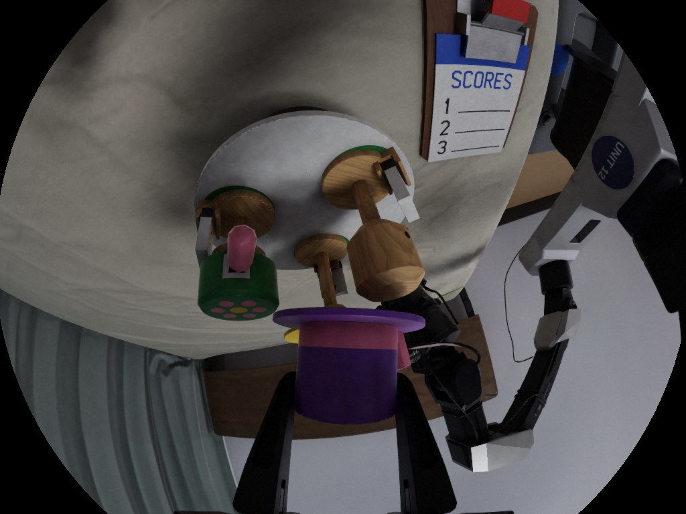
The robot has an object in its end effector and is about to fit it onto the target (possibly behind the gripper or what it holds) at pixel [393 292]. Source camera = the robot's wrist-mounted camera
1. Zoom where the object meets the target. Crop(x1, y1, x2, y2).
crop(250, 210, 500, 460)
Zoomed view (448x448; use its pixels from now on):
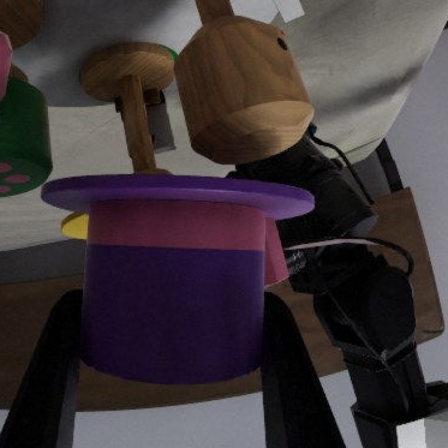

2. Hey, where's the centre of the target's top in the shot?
(258, 147)

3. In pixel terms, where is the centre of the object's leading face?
(177, 201)

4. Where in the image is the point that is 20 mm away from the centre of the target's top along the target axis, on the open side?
(276, 212)

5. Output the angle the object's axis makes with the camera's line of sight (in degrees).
82

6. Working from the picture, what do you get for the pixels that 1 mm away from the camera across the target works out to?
1.1

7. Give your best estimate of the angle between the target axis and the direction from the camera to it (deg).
73

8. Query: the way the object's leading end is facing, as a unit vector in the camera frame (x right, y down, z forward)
[0.04, -0.91, 0.40]

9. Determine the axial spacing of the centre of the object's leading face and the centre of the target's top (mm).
10.3

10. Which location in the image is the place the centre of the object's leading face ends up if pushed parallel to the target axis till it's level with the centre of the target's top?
(170, 168)

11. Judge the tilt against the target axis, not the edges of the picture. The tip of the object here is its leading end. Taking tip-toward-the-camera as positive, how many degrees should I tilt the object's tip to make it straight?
-3 degrees

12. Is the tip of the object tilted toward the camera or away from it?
toward

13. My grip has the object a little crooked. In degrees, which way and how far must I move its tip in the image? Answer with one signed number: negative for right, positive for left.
14°

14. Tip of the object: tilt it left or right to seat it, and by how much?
Left by 14°
